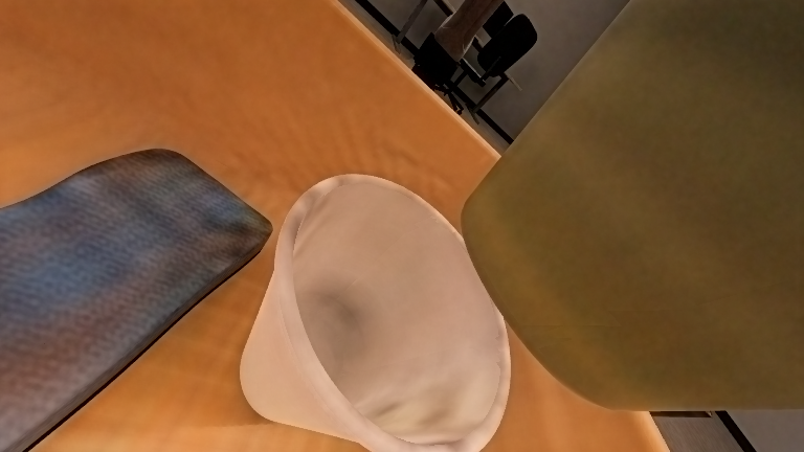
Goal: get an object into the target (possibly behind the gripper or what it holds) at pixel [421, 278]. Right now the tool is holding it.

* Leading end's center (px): x=532, y=283
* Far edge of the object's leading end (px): x=549, y=265
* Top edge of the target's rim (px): x=367, y=179
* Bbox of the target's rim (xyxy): [293, 179, 506, 446]
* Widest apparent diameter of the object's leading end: 248 px
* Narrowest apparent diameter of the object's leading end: 74 px
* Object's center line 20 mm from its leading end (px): x=615, y=238
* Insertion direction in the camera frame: [-0.62, 0.55, 0.56]
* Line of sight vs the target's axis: 53°
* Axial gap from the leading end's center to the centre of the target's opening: 27.3 mm
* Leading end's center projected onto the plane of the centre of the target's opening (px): x=453, y=320
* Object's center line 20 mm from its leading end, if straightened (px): x=619, y=243
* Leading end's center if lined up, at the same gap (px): x=491, y=232
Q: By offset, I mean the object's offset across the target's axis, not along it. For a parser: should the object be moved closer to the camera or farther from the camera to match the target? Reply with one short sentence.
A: It should be moved closer to the camera.
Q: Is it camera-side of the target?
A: No.
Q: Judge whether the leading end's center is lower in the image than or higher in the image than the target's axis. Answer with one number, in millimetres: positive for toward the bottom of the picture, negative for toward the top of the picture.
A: 15.7
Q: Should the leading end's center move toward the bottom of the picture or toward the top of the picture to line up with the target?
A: Up
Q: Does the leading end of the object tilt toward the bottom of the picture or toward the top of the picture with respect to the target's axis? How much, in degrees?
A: 3° down
